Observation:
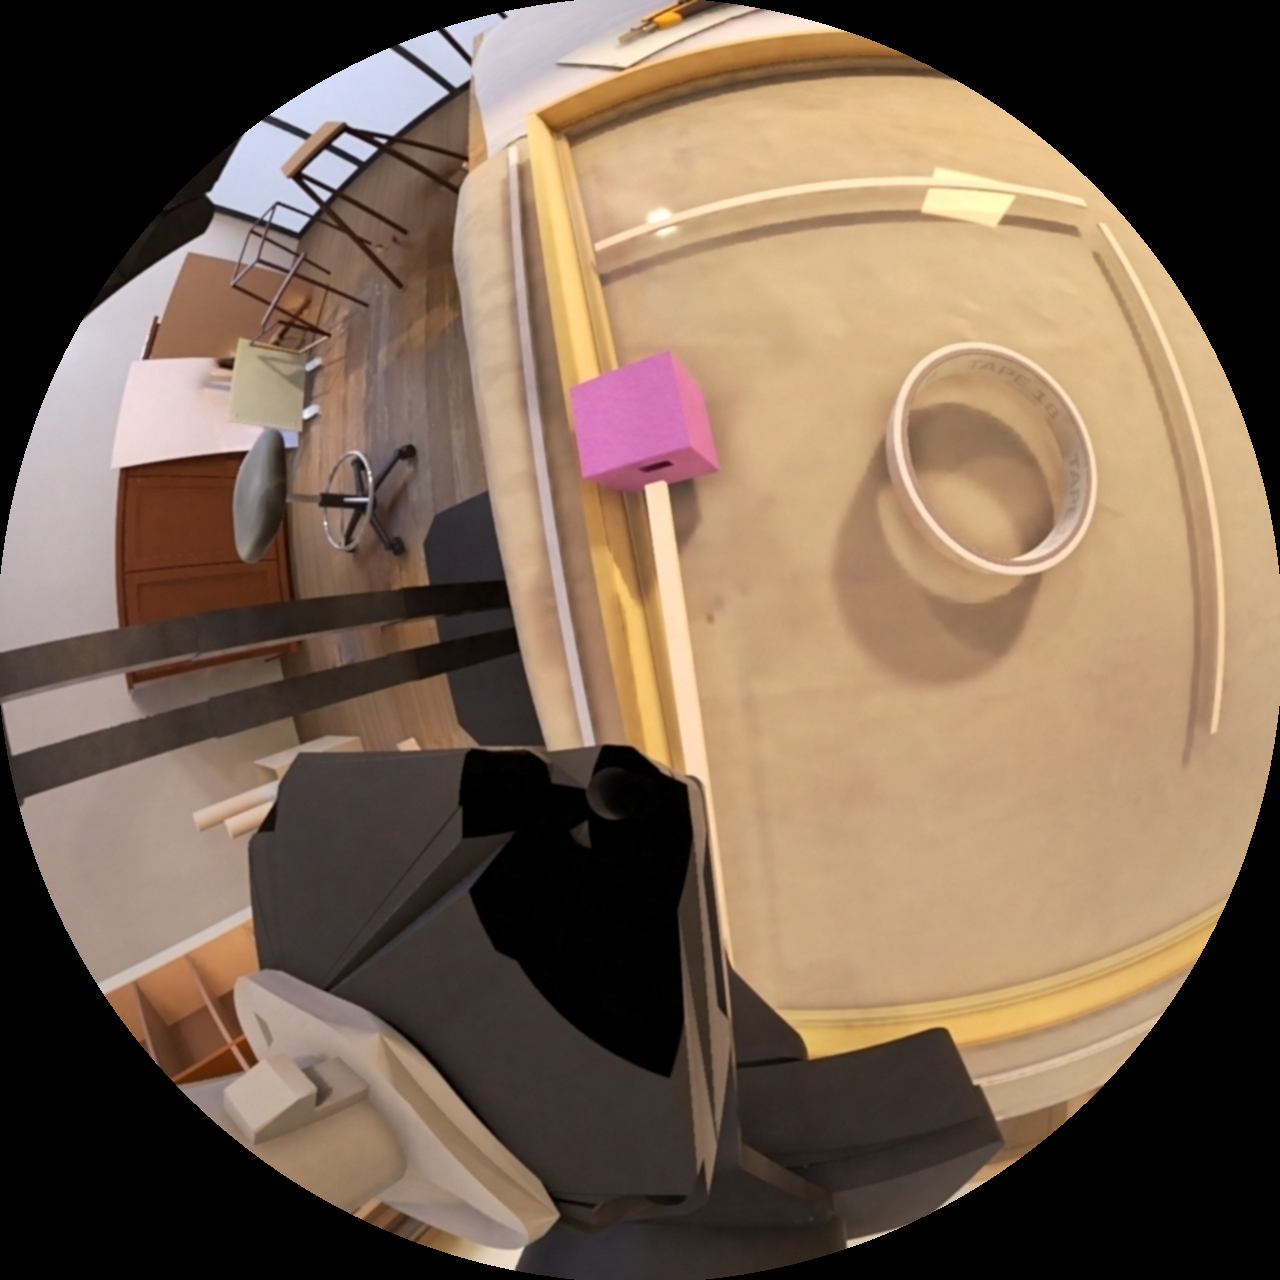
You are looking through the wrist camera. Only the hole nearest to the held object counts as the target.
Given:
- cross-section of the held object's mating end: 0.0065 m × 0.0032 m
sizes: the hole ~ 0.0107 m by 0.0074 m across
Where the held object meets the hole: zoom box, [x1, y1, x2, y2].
[570, 380, 780, 590]
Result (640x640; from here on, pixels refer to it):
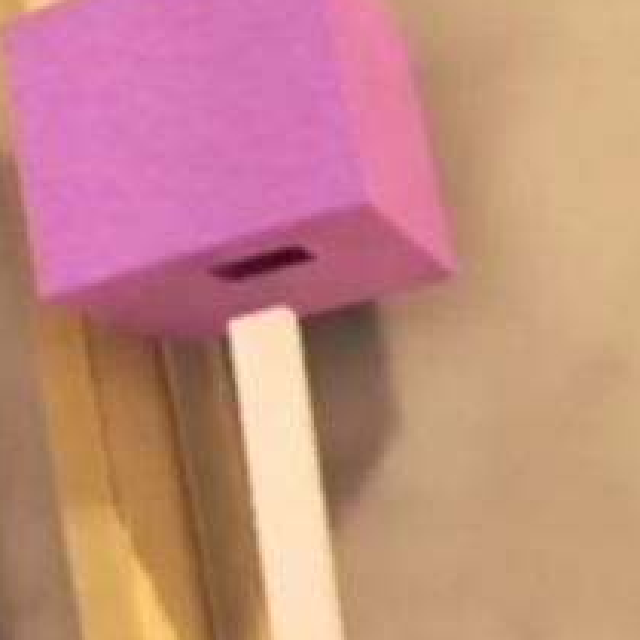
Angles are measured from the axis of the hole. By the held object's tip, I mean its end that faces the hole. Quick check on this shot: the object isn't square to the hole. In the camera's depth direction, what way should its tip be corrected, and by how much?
Toward the camera, 5°
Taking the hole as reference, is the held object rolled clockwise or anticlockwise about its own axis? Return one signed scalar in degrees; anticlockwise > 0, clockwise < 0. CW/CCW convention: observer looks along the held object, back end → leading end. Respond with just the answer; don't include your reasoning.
1
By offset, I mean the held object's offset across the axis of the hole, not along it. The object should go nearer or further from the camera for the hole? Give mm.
Further, 14.1 mm.
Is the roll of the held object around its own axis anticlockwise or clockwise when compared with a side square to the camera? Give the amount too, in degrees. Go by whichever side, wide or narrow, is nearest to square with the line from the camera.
20 degrees anticlockwise
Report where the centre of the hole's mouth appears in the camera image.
(262,264)
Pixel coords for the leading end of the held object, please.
(261,317)
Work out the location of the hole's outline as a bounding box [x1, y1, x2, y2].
[203, 244, 320, 283]
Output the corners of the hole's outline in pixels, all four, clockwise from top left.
(203,270), (296,244), (320,259), (230,283)
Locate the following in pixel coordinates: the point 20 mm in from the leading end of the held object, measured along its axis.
(298,516)
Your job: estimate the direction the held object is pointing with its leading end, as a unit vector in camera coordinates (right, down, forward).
[-0.17, -0.99, 0.01]
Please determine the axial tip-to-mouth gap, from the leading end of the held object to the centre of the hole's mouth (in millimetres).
9.5
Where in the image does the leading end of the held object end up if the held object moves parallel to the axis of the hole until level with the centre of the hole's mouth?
(243,226)
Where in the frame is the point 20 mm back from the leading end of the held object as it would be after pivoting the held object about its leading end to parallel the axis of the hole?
(297,519)
